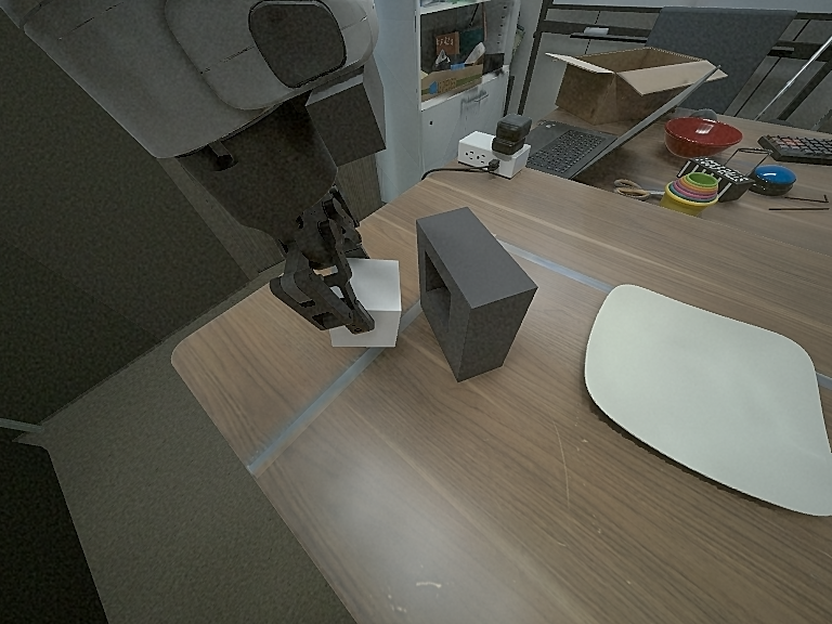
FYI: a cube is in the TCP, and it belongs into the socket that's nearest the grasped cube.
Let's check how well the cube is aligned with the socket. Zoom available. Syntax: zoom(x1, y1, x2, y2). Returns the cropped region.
zoom(310, 170, 490, 350)
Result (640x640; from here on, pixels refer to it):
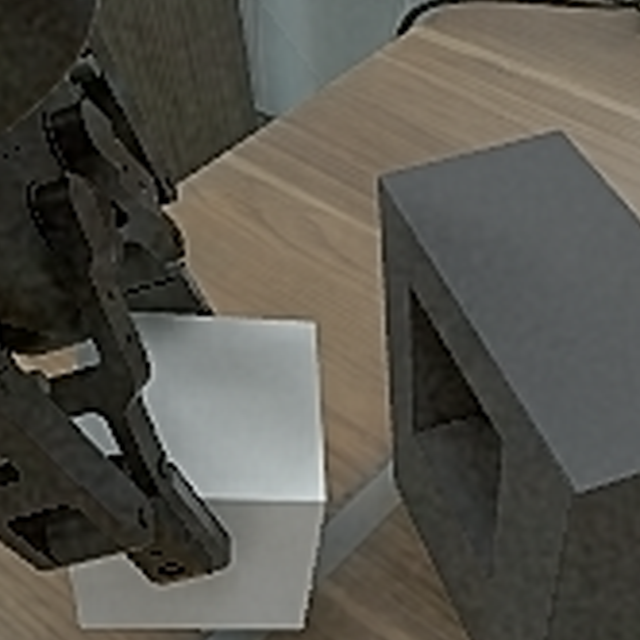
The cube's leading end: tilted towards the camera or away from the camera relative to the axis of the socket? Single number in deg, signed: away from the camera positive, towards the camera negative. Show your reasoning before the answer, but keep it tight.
If it were straight, the cube would be seen about 84° from end-on
It's seen about 84° from end-on
Its rear end leans 84 - 84 = 0°
Answer: 0
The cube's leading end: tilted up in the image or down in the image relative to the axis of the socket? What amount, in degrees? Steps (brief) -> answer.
Leading end at [309, 479]
30 mm back along its center line: [207, 476]
If it were straight, that would be at [211, 509]
The difference has a component of 33.0 px up in the image
At about 3.42 px/mm, that's 33.0 / 3.42 = 9.6 mm
Its rear end leans asin(9.6 / 30) = 19° that way, so its leading end points down in the image
Answer: 19° down
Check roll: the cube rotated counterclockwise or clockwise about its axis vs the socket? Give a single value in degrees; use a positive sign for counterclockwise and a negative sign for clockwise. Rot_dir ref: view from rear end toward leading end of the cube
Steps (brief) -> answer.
Across its leading end, its midline runs from [305, 398] to [313, 571]
Matched to the socket, that would run from [304, 401] to [314, 568]
So it's rolled about 3° clockwise
Answer: -3
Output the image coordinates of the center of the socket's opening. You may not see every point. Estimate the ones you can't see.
[451, 436]
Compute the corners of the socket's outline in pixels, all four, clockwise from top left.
[409, 282], [503, 441], [491, 583], [413, 433]
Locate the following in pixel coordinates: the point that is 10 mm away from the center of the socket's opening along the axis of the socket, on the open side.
[419, 446]
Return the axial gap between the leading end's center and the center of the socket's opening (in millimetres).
43.8
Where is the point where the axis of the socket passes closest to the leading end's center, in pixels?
[312, 479]
